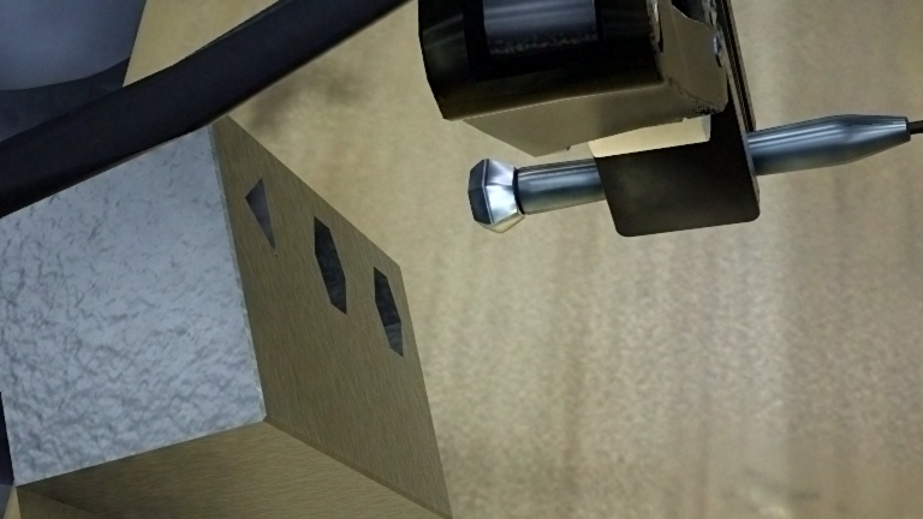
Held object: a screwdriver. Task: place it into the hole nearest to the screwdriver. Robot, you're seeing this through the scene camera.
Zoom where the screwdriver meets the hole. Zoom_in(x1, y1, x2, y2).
zoom_in(140, 0, 640, 500)
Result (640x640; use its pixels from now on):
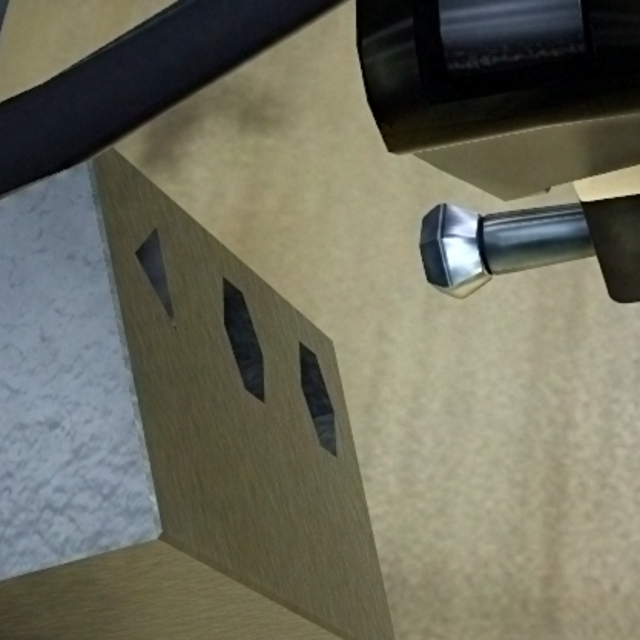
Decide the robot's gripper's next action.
Tilt the screwdriver's tail end 6° toward the top of the picture and 5° further from the camera, pivoting on its leading end. Shift the screwdriver 4.0 mm toward the bottom of the picture and 3.7 mm further from the camera. Then push it straight in.
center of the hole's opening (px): [243, 340]
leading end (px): [428, 255]
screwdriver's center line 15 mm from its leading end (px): [546, 236]
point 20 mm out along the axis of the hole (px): [394, 298]
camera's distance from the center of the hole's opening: 38.6 cm
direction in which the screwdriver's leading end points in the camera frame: [-0.95, 0.15, 0.27]
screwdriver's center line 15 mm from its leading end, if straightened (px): [545, 222]
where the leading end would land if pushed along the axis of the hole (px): [228, 311]
